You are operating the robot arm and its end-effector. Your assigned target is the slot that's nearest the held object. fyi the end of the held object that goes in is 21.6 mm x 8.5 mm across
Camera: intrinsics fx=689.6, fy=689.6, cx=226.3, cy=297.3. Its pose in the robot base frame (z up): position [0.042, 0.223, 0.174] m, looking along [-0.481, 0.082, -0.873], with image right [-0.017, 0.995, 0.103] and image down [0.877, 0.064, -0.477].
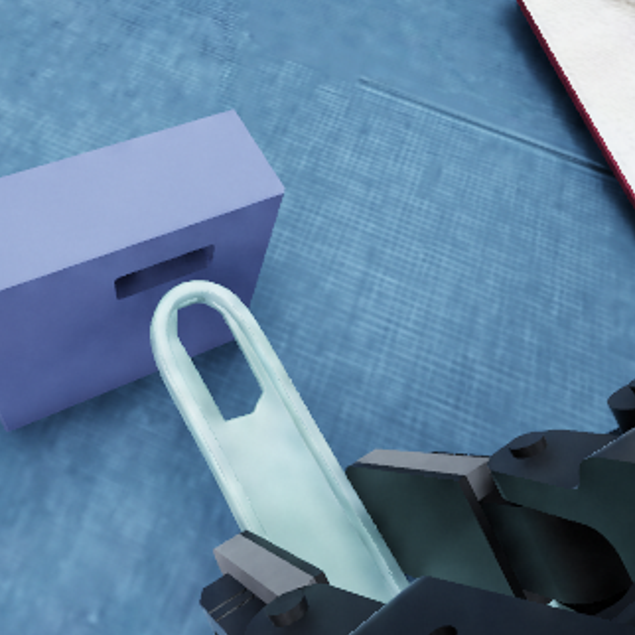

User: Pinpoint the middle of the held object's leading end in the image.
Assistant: (176, 289)
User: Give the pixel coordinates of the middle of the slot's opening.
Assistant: (165, 272)
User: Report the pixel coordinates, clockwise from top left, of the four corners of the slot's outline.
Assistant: (114, 278), (216, 242), (211, 265), (115, 301)
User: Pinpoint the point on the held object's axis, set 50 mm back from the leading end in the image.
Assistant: (302, 513)
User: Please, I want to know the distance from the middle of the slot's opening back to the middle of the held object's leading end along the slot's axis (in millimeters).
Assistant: 4.6 mm
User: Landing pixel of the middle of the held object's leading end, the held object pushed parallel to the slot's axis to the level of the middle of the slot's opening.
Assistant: (166, 271)
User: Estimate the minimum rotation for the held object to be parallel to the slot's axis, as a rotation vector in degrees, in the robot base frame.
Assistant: [6, -11, -5]
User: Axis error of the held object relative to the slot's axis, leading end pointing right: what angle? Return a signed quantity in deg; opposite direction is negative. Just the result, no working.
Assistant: -2
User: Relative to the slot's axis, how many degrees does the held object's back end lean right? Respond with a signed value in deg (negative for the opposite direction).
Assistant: 2
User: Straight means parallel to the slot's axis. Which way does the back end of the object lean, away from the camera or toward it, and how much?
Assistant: Away from the camera, 13 degrees.
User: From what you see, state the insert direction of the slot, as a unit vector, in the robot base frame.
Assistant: [-0.89, -0.46, 0.00]
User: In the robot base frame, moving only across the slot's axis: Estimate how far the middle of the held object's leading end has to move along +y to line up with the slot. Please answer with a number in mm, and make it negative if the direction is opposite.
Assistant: -0.2
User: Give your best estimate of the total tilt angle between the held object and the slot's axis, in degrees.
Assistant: 13°
